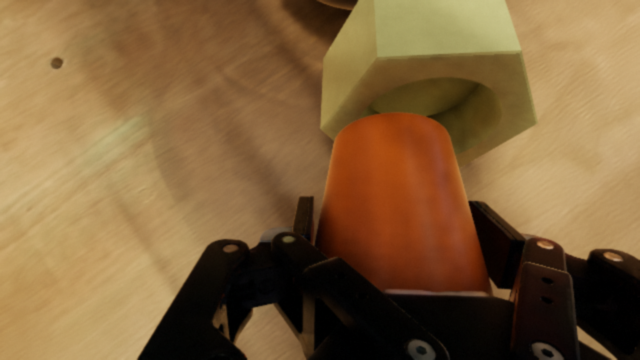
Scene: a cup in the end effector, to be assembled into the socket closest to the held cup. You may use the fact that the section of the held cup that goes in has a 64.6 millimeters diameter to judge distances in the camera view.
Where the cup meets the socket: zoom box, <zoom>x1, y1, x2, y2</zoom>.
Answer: <zoom>190, 10, 540, 360</zoom>
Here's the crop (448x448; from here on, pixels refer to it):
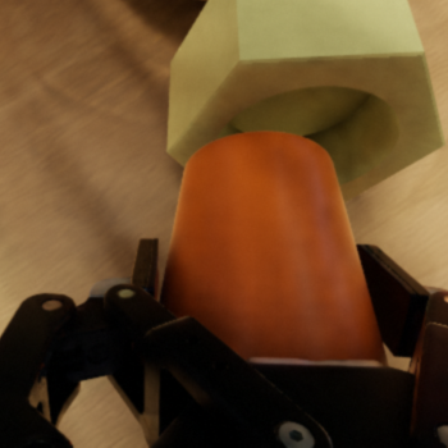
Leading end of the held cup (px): [255, 166]
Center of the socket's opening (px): [302, 150]
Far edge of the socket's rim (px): [302, 193]
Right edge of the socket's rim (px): [398, 137]
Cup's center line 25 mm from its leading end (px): [257, 225]
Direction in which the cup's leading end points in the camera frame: [0.05, -0.93, 0.37]
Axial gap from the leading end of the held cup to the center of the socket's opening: 6 mm
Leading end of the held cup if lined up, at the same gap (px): [303, 161]
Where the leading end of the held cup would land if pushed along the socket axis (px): [255, 154]
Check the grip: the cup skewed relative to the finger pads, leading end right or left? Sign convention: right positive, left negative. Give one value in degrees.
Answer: 2
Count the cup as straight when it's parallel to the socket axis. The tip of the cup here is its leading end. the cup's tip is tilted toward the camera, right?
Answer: yes
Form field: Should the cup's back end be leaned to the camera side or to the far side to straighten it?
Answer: The back end should be leaned 5° to the camera side.
